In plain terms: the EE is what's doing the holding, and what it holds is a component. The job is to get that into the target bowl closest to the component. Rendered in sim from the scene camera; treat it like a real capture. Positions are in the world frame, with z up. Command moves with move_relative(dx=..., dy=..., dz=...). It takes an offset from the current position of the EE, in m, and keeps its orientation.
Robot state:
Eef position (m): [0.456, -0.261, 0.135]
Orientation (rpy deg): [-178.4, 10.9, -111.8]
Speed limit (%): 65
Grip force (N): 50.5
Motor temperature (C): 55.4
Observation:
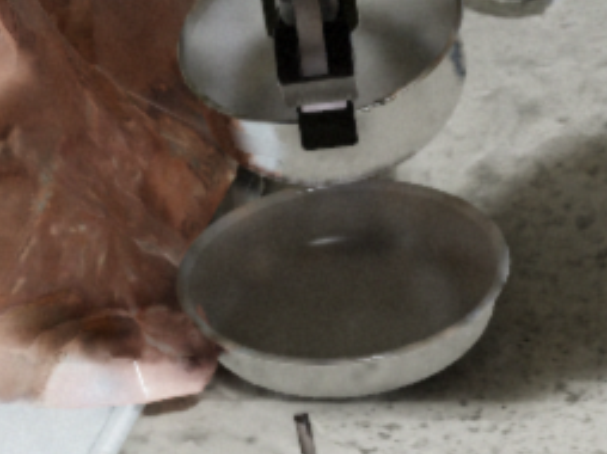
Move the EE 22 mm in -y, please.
move_relative(dx=0.000, dy=-0.022, dz=0.000)
